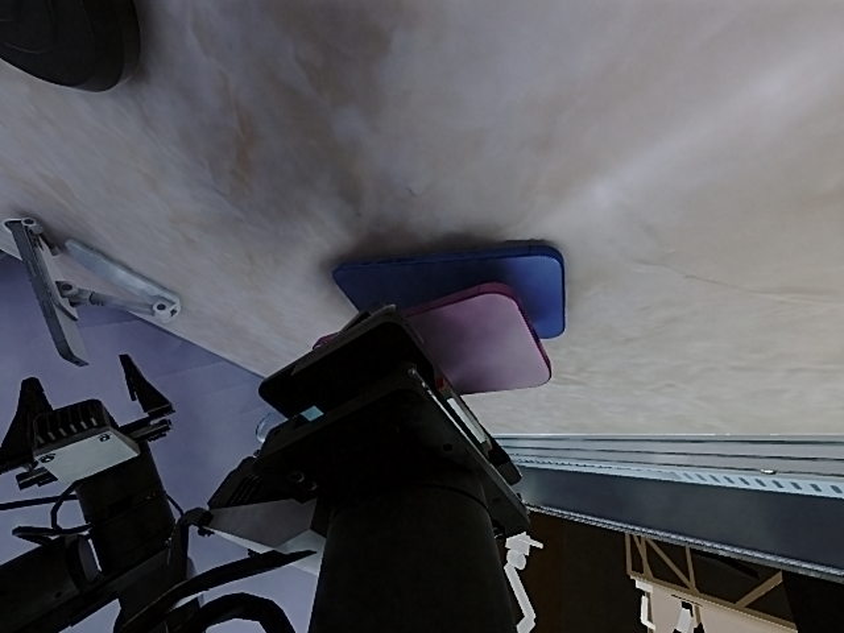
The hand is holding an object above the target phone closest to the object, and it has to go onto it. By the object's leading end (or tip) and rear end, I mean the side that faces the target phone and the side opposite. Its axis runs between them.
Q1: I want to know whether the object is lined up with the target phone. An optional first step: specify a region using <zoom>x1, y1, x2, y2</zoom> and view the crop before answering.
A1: <zoom>160, 20, 660, 520</zoom>
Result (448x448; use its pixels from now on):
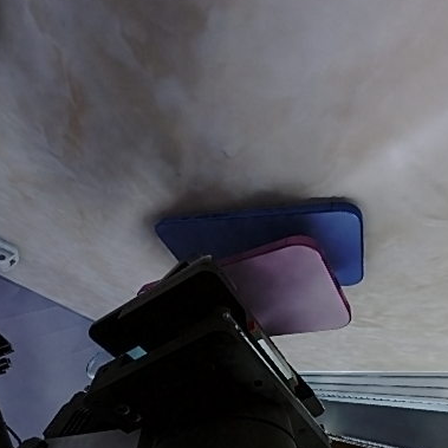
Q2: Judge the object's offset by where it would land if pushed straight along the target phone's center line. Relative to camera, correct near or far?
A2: Near
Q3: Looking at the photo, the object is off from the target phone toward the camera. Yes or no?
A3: No
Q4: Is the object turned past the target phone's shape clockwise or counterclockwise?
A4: counterclockwise
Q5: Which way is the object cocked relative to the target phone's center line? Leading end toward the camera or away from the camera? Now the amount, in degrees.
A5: Away, 12.8°
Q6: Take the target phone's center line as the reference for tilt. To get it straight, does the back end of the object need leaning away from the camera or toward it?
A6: Away from the camera
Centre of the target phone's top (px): (250, 254)
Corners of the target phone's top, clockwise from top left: (147, 223), (362, 208), (363, 288), (191, 278)
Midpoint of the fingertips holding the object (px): (221, 296)
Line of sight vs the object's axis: 51.8°
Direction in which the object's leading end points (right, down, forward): [0.27, -0.65, 0.71]
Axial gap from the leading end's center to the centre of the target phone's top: 31 mm
